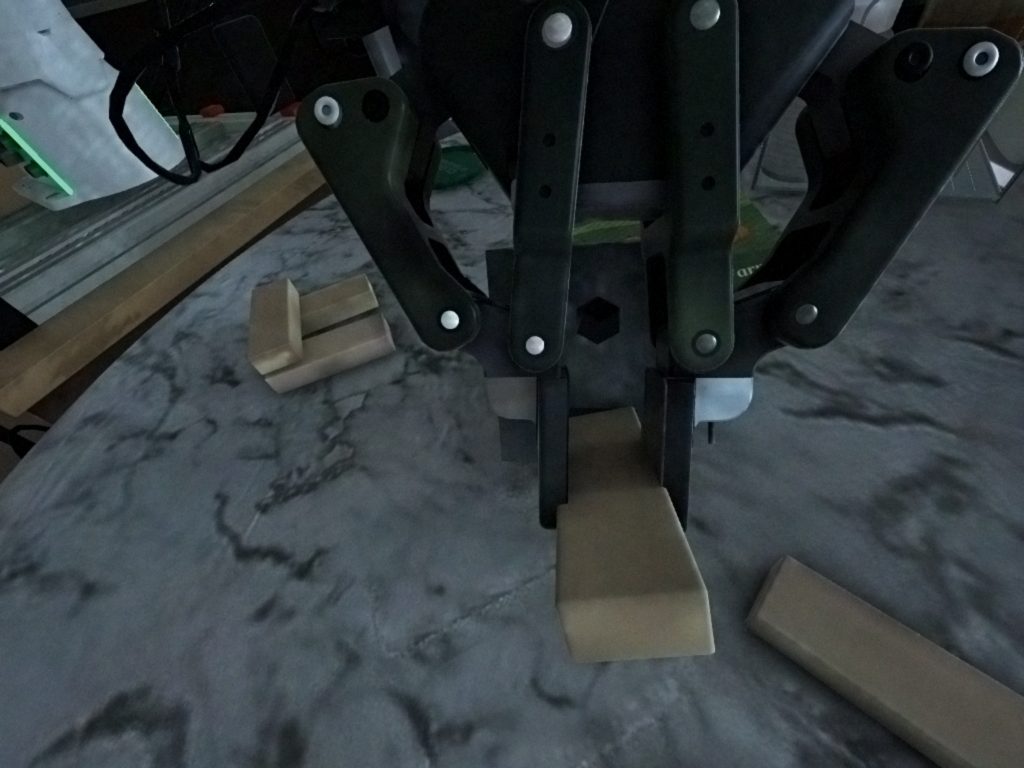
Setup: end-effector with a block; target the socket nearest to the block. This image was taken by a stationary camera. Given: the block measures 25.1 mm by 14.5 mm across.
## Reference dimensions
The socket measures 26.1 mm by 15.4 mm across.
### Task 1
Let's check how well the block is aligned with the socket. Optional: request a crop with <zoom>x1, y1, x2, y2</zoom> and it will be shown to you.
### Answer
<zoom>430, 370, 810, 750</zoom>
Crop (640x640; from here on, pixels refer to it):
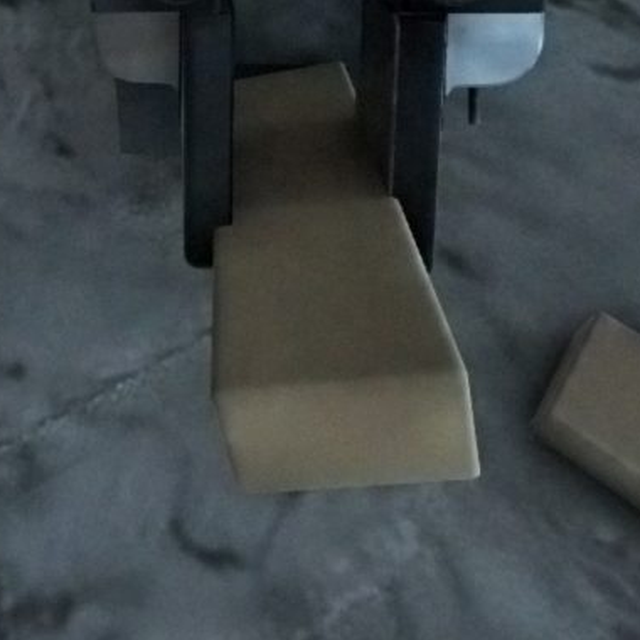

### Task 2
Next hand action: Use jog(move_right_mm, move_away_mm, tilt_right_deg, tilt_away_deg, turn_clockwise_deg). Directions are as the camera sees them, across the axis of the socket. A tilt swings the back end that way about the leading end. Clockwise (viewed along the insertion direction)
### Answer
jog(-0.7, 0.1, -6, -1, 11)

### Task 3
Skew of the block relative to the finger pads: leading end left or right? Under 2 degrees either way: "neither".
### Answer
neither

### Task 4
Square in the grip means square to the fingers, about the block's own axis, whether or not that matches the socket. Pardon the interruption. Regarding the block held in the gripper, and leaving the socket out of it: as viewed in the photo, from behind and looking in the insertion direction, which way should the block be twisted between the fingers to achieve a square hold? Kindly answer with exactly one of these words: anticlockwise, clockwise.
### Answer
clockwise

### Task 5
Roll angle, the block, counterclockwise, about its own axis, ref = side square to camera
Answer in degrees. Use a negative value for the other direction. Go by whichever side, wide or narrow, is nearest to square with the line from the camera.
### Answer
1.2
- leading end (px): (284, 102)
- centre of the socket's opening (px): (281, 99)
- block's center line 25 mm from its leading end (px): (296, 170)
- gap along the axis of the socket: 1.7 mm
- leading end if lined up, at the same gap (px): (281, 103)
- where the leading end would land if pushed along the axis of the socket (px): (285, 99)
